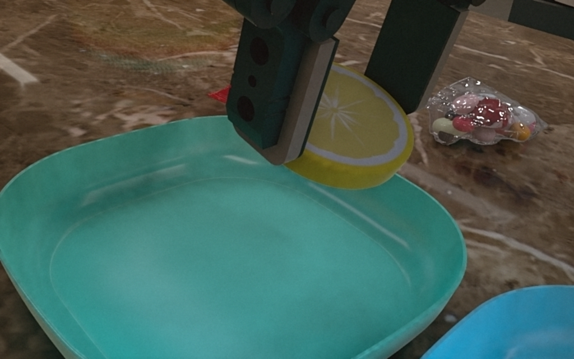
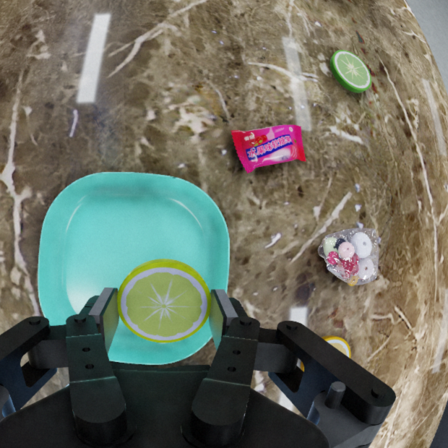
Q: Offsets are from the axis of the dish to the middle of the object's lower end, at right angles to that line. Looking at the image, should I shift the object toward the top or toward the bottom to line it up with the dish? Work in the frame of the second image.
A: Shift it toward the top of the image.

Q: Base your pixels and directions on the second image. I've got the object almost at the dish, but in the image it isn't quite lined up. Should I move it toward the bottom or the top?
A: top

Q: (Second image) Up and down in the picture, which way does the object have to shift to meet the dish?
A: Up

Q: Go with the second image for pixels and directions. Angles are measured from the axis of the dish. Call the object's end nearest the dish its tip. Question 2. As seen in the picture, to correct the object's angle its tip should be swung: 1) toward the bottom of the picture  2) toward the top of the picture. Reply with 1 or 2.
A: 1

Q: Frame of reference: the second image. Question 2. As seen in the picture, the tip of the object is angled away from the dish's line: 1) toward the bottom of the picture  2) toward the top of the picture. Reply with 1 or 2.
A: 2

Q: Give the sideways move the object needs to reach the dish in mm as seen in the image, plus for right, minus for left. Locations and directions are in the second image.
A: -23.4 mm

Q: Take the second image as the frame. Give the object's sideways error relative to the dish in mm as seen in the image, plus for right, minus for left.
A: +23.4 mm
